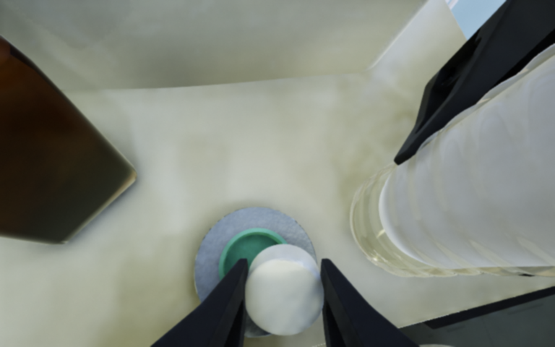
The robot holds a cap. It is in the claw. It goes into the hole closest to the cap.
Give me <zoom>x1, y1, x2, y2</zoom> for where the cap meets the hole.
<zoom>190, 167, 370, 347</zoom>
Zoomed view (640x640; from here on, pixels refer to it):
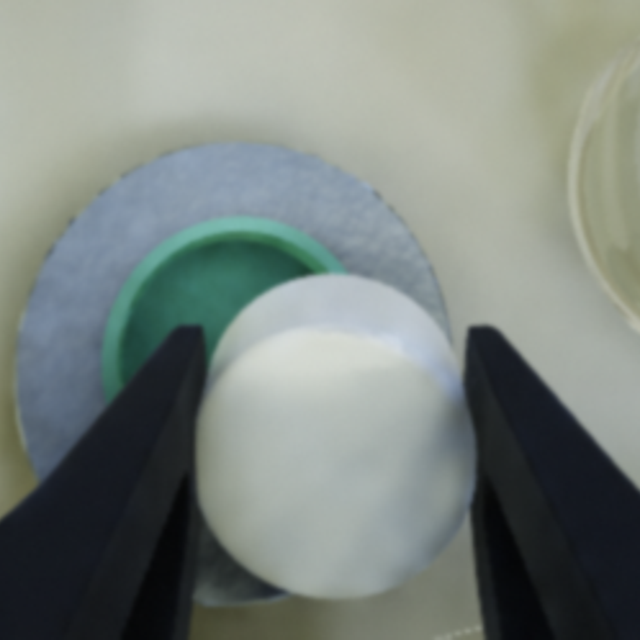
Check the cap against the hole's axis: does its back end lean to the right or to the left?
left
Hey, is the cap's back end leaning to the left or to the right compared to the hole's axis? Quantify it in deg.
9 deg left
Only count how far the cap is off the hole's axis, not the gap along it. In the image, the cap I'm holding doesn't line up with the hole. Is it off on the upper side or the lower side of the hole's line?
lower
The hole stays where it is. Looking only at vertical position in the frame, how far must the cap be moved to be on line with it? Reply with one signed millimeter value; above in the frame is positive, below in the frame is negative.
+5.5 mm
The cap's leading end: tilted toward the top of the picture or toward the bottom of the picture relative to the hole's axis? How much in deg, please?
25 deg up
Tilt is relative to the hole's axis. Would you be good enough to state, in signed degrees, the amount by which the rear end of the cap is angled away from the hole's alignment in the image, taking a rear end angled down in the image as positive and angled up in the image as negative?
+25°
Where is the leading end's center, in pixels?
(334, 399)
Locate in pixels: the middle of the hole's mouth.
(240, 353)
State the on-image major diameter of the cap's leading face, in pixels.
257
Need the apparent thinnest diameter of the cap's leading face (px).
247
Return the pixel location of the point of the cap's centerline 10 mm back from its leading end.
(333, 442)
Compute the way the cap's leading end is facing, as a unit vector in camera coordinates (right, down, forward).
[0.03, -0.07, 1.00]
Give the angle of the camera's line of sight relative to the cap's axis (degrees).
26
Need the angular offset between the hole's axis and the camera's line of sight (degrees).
4
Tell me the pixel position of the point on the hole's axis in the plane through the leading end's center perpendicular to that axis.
(250, 349)
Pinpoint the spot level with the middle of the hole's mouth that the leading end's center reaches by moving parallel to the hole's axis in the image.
(314, 397)
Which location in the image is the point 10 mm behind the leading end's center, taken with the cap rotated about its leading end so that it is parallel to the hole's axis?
(348, 400)
